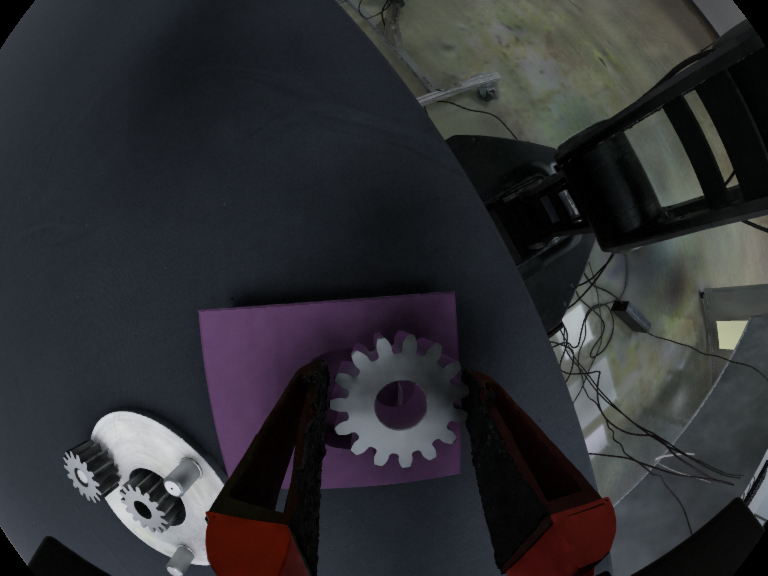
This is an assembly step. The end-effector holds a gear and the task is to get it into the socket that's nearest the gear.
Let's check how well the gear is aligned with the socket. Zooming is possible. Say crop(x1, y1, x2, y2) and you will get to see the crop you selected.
crop(240, 190, 550, 500)
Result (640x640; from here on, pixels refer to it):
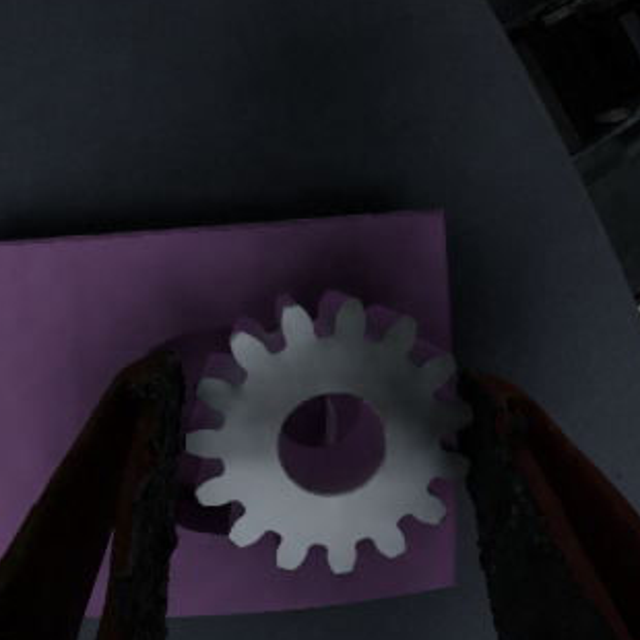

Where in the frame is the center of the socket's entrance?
x=223, y=436

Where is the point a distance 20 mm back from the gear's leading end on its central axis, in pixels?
x=329, y=436

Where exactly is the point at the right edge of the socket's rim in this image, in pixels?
x=336, y=425

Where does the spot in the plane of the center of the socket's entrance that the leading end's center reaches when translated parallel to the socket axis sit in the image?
x=308, y=384

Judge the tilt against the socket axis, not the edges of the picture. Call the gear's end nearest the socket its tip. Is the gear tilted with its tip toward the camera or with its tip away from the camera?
It's tilted 4° with its tip away from the camera.

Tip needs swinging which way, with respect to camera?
Toward the camera.

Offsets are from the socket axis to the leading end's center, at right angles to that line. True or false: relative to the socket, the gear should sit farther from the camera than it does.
True

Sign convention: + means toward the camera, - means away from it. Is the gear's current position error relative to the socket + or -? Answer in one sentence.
The error is +.
